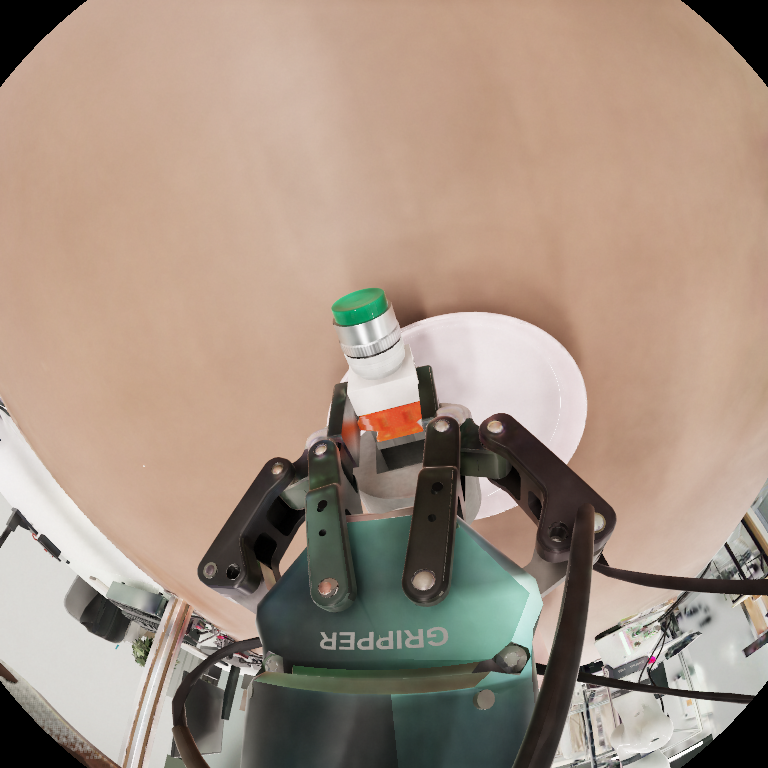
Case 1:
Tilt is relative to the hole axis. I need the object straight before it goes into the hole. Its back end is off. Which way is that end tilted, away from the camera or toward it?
Toward the camera.

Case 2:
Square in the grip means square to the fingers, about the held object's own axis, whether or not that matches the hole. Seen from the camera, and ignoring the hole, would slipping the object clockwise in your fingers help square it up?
Yes

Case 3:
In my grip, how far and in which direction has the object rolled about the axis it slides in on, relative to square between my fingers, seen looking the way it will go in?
3.4° counterclockwise

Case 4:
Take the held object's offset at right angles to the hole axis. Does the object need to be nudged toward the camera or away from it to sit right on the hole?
Toward it

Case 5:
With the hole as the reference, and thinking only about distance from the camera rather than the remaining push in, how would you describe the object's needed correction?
Closer to the camera

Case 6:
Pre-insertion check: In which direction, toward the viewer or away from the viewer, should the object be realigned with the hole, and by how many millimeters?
Toward the viewer, 4.8 mm
